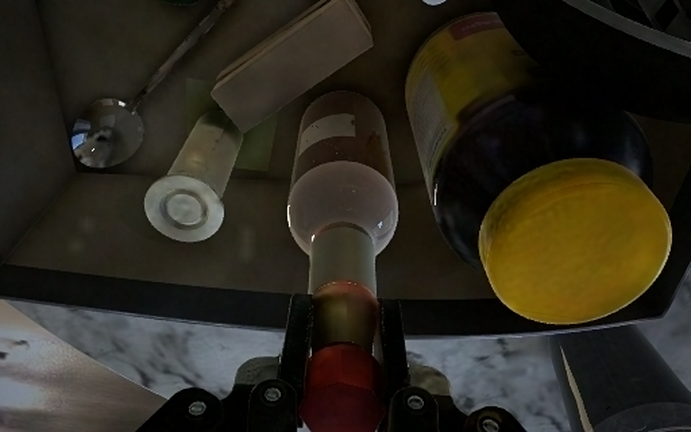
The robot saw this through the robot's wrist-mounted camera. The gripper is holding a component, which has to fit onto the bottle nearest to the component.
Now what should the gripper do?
Swing the component's tail end 3.7° away from the camera, pivoting on its leading end. Then guide it straight on.
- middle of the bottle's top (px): (341, 362)
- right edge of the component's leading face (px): (382, 375)
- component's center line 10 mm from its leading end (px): (342, 401)
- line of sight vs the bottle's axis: 47.2°
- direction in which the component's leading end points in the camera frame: [0.01, -0.48, 0.88]
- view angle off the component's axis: 44.7°
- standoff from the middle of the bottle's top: 5.0 mm
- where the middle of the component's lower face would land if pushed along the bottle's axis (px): (342, 362)
